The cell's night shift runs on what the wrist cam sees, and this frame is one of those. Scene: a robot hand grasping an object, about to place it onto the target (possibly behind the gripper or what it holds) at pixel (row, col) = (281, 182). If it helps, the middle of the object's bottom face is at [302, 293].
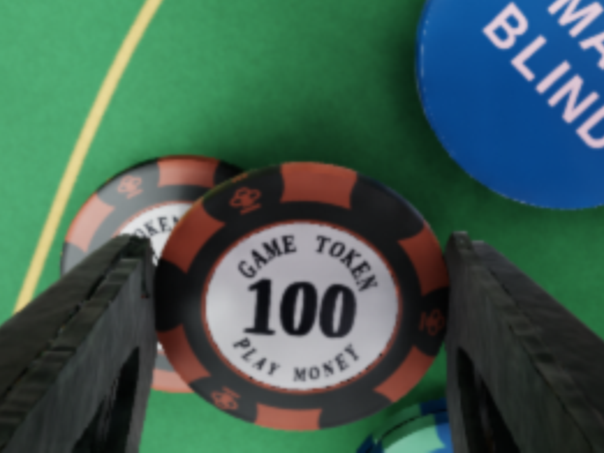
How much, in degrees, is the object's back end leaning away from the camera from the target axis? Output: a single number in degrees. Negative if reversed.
6
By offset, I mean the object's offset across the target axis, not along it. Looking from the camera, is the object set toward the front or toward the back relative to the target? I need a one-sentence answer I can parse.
It is set toward the front.
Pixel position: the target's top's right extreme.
[306, 303]
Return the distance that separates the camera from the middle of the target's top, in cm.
11.7 cm
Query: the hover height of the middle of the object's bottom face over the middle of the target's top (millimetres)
15 mm
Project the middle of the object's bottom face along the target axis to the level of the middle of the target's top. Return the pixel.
[303, 241]
